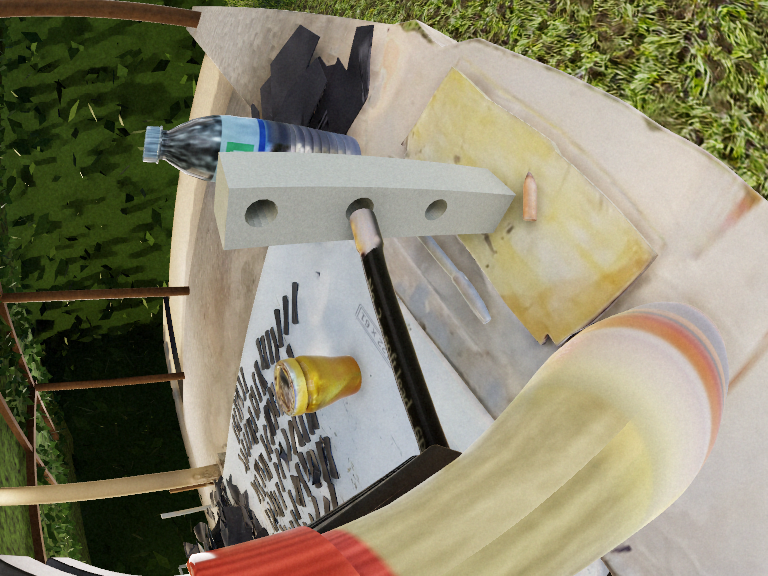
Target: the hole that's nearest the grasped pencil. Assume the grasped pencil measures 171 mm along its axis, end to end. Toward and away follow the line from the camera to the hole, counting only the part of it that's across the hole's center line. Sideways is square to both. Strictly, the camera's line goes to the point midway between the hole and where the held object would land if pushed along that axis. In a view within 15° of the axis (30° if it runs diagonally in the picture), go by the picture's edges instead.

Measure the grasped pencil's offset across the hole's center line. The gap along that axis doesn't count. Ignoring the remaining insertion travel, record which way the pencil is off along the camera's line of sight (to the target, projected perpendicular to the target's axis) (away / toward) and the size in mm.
Away, 1.8 mm

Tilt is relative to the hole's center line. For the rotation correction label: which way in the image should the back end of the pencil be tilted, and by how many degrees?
Right, 12°

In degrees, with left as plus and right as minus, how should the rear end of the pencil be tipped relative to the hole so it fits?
-12°
